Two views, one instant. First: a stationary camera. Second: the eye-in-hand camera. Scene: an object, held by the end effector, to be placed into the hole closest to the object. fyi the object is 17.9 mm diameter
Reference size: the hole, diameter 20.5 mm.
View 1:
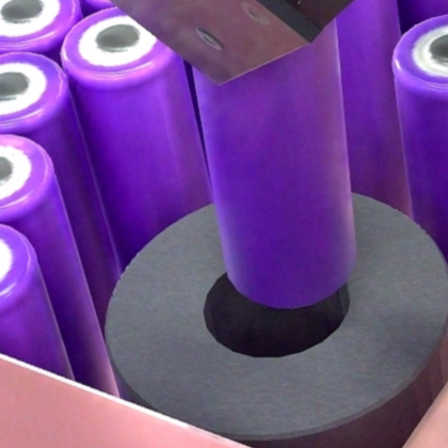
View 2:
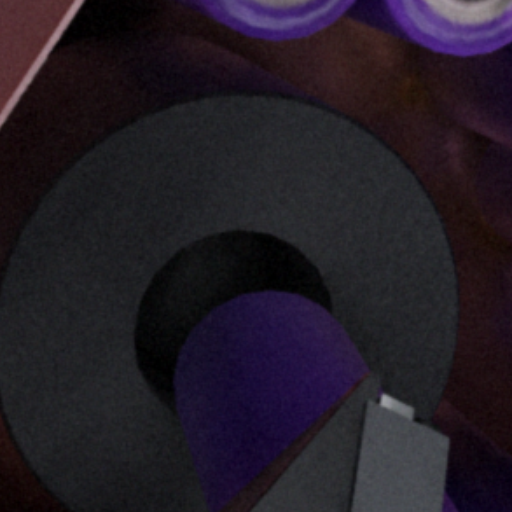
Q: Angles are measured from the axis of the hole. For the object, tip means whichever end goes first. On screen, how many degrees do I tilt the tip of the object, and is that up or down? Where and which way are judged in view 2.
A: 2.5°, down

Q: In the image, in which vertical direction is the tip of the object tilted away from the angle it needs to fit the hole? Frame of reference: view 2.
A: Up

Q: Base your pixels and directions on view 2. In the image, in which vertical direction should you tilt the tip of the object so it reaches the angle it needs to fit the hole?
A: Down

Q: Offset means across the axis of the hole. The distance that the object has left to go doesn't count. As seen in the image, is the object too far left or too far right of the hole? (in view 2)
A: Too far right

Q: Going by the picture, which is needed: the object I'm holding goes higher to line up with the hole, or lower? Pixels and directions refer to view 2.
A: higher

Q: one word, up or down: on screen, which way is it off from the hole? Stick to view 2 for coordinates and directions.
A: down

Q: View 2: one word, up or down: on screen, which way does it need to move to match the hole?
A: up

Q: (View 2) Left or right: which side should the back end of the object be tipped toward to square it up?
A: Right

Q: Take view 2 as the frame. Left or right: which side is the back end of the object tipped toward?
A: Left

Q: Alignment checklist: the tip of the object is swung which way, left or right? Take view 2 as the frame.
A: right
